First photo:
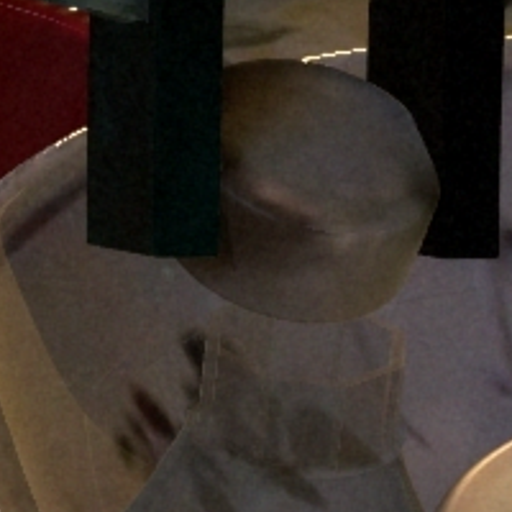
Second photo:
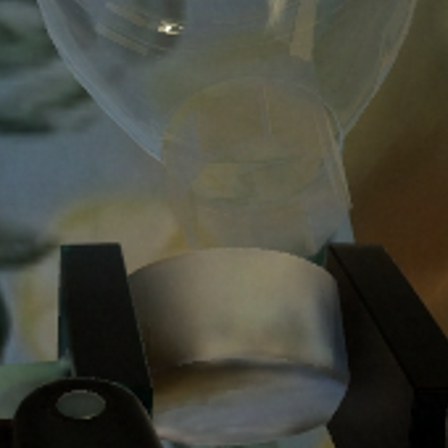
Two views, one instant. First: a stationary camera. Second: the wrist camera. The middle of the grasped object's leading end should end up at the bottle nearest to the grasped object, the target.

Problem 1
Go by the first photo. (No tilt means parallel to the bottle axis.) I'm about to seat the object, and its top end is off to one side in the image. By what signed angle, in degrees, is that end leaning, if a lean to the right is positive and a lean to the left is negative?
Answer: 10°
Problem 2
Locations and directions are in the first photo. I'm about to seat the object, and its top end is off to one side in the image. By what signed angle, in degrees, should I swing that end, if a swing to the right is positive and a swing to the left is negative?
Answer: -10°
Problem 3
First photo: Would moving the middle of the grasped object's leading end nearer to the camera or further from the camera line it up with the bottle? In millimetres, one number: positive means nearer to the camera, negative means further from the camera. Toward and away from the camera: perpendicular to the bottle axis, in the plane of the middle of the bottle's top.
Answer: -4.7
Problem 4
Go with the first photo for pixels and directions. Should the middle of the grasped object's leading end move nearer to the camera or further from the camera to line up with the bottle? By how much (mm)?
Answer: Further, 4.7 mm
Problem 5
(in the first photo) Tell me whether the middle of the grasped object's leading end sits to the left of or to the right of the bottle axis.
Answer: Left
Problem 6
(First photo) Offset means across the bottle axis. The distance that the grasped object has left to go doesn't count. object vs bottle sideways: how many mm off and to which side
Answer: 4.0 mm, left
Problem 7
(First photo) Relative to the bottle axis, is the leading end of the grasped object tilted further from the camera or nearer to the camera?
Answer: Further
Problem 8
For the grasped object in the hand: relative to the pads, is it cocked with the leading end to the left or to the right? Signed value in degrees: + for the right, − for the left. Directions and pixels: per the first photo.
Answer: 0
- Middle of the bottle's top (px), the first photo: (306, 338)
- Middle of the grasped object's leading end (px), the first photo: (280, 237)
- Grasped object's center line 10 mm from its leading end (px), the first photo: (305, 168)
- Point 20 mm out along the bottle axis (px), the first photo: (326, 171)
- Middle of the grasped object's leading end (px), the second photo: (221, 297)
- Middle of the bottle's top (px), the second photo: (259, 205)
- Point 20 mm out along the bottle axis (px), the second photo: (275, 321)
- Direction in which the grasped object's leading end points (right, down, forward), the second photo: [-0.01, -0.85, 0.53]
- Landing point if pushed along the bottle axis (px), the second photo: (213, 219)
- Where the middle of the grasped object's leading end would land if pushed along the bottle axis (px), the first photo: (267, 353)
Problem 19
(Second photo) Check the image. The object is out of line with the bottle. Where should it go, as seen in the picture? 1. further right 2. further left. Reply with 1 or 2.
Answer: 1
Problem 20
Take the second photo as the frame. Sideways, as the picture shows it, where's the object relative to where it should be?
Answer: Too far left
